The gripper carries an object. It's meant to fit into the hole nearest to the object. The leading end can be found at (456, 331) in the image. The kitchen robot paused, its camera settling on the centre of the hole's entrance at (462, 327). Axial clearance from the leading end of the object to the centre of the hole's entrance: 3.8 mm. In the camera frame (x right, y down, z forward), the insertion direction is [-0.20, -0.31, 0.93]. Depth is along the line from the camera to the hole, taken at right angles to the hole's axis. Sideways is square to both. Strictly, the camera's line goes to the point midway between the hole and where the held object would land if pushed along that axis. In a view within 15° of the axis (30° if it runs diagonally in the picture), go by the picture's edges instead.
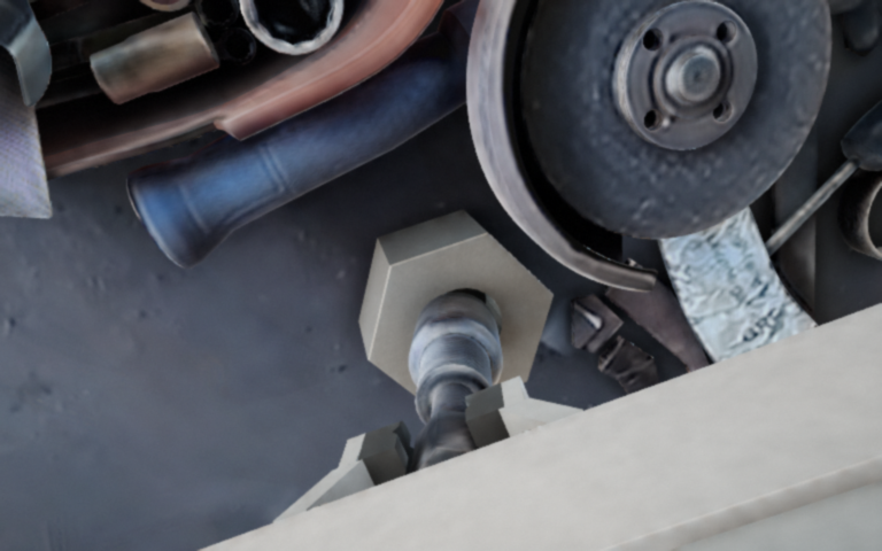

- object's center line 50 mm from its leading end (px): (454, 381)
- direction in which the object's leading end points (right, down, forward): [0.03, -0.24, 0.97]
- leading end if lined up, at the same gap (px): (464, 330)
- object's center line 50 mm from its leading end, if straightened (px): (490, 391)
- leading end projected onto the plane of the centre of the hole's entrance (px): (454, 327)
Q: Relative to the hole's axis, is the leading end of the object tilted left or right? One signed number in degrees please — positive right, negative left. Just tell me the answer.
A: 9
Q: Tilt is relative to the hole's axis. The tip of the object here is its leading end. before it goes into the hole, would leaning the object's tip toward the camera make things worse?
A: no
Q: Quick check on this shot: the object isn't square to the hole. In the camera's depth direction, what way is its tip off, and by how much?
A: Away from the camera, 11°
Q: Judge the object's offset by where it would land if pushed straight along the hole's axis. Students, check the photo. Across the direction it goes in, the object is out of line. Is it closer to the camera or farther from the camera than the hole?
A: Closer
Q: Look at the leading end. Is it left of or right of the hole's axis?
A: left
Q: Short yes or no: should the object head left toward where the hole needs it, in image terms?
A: No
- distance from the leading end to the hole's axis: 3 mm
